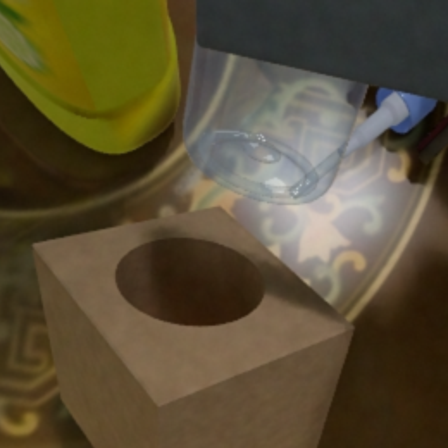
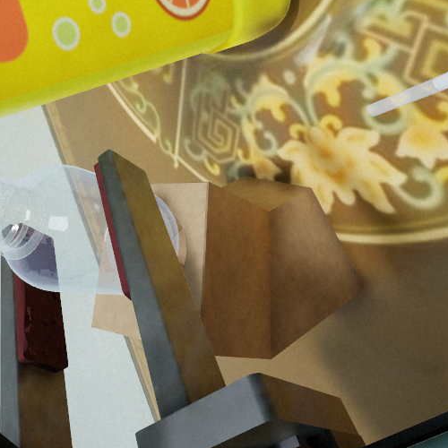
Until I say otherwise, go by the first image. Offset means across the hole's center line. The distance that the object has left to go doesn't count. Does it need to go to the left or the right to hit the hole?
left
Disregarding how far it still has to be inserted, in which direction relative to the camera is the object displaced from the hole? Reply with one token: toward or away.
away
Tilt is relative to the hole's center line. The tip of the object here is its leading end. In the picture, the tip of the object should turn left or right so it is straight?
right
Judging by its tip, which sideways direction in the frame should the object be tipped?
Right
